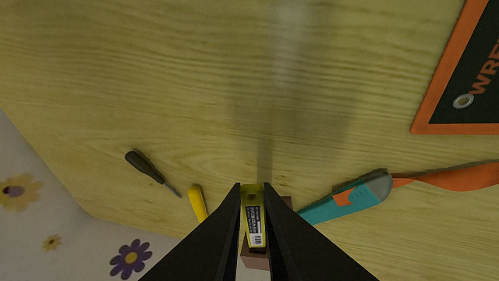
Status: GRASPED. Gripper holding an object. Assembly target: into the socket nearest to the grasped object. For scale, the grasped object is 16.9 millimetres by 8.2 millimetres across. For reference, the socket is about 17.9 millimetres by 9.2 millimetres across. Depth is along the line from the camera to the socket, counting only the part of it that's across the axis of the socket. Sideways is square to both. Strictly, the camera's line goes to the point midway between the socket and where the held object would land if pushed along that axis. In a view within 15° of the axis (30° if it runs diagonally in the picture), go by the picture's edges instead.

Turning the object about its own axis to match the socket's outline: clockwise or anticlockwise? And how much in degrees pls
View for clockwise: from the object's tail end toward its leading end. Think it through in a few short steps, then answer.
Across its leading end, its midline runs from [248, 243] to [265, 242]
Matched to the socket, that would run from [249, 241] to [265, 244]
So it's rolled about 11° anticlockwise
Answer: 11° clockwise
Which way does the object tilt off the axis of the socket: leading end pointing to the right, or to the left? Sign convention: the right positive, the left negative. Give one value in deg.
-5
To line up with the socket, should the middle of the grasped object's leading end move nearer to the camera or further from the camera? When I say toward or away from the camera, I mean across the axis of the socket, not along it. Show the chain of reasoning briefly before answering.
Leading end at [257, 243], socket at [257, 248]
Gap along the axis ≈ 2.7 mm
Pushed straight in, it lands at [257, 244]
Its miss has a component of 3.8 px further from the camera
Scale that way ≈ 0.98 px/mm
Offset = 3.8 / 0.98 = 3.9 mm
Answer: nearer
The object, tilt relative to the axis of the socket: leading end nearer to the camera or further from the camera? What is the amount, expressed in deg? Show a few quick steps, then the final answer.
If it were straight, the object would be seen about 30° from end-on
It's seen about 17° from end-on
Its tail end leans 30 - 17 = 13° nearer to the camera, so its leading end points further from the camera
Answer: 13° further
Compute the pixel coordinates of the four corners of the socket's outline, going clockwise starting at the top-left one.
[250, 243], [267, 244], [265, 254], [248, 252]
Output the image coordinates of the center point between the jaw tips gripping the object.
[252, 189]
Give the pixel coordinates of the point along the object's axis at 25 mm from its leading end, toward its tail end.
[256, 234]
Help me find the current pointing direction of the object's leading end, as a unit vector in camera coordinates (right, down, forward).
[0.07, 0.74, 0.67]
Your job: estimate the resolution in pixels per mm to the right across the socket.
1.0
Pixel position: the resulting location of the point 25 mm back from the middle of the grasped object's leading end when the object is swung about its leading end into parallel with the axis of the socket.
[251, 229]
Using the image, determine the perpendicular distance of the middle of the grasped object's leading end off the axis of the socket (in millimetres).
4.1
